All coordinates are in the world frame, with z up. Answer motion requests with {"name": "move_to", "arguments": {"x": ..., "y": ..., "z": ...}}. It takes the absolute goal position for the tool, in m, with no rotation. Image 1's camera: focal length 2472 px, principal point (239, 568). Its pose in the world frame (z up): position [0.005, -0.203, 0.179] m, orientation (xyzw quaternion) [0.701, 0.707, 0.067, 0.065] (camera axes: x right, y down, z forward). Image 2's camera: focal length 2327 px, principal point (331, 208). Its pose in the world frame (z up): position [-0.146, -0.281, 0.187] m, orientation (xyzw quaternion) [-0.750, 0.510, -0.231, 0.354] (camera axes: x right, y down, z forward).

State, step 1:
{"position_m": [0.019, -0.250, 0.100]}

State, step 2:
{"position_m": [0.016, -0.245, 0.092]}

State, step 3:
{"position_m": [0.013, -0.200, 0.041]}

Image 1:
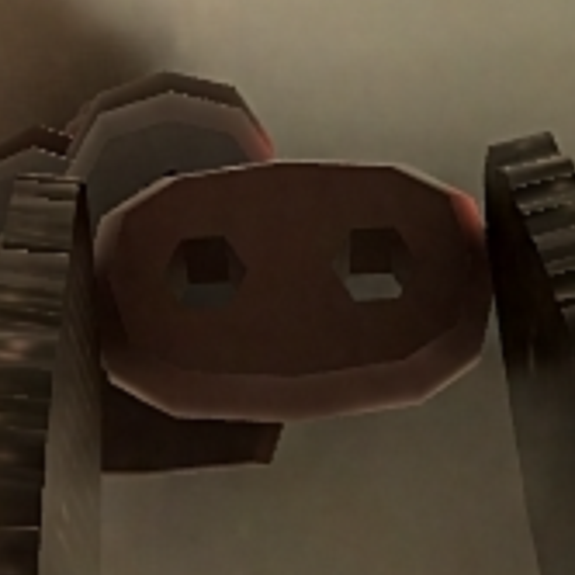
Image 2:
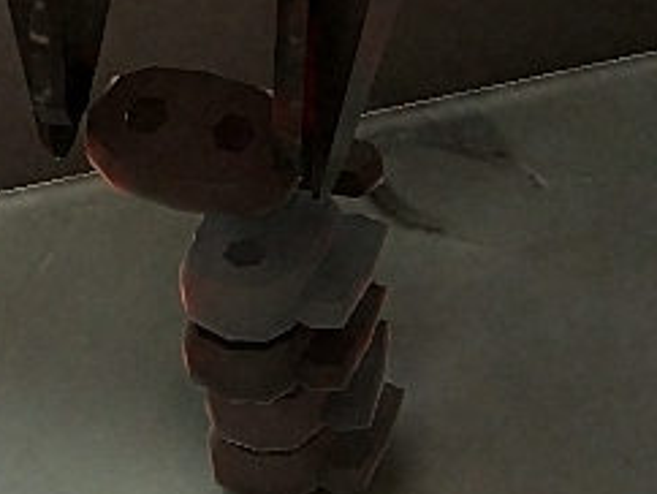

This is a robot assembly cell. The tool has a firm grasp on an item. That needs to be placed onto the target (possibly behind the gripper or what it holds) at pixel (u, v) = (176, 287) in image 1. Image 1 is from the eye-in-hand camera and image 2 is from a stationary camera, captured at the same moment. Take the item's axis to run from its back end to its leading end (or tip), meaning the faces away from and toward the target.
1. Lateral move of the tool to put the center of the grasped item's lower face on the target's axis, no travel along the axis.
{"name": "move_to", "arguments": {"x": 0.012, "y": -0.207, "z": 0.041}}
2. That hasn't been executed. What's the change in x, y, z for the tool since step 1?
[-0.006, 0.050, -0.059]
